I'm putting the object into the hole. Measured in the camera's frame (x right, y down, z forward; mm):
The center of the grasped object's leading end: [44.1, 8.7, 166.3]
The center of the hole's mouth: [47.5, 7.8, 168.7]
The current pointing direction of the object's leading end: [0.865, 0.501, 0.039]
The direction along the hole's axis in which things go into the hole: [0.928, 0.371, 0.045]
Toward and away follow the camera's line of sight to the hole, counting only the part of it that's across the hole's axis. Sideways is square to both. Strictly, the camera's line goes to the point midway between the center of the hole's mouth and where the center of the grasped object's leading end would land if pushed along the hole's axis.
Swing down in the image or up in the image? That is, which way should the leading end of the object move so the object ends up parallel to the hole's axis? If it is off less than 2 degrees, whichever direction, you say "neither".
Up
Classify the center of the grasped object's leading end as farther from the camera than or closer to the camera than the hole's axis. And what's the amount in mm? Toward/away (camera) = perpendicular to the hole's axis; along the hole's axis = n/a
Closer, 2.4 mm
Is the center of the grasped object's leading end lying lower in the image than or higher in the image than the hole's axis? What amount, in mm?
Lower, 1.9 mm
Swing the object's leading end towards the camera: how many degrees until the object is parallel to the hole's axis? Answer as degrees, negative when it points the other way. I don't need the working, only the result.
-1
